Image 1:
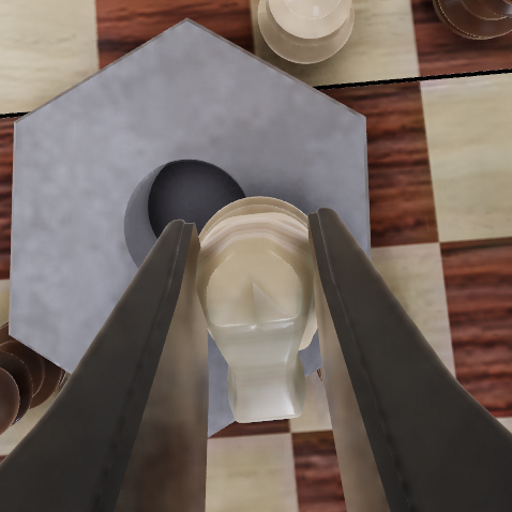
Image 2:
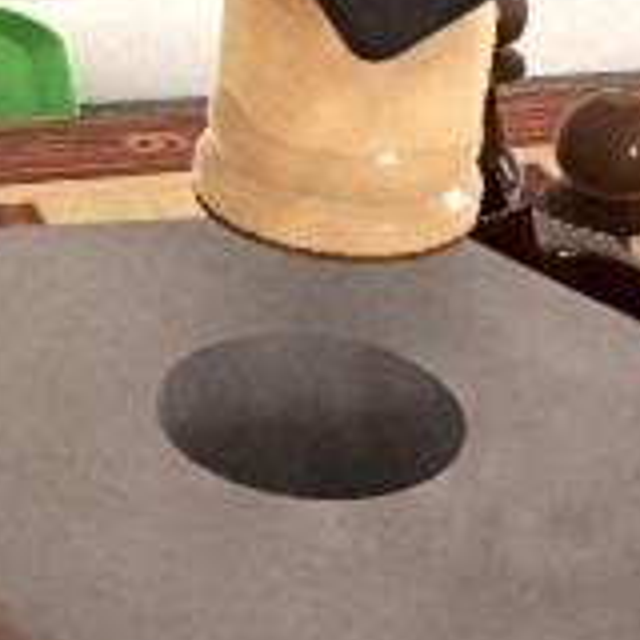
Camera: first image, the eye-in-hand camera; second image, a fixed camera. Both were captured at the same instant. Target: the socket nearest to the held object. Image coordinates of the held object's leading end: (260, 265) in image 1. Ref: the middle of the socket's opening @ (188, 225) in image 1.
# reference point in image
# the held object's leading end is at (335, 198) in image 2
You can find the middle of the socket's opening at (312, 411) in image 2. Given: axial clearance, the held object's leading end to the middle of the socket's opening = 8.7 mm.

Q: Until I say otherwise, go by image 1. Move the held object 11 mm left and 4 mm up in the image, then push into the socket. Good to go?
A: Yes. It's already straight, so go ahead.
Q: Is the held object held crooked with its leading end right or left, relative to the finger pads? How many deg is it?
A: 0 degrees
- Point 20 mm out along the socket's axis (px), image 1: (169, 249)
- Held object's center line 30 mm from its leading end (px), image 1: (259, 331)
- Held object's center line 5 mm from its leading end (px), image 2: (344, 125)
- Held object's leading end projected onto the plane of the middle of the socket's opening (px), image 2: (321, 319)
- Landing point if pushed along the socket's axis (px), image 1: (262, 253)
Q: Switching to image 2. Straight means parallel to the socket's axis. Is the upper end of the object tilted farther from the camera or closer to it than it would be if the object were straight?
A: farther
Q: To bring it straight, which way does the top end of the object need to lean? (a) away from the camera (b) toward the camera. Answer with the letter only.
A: b
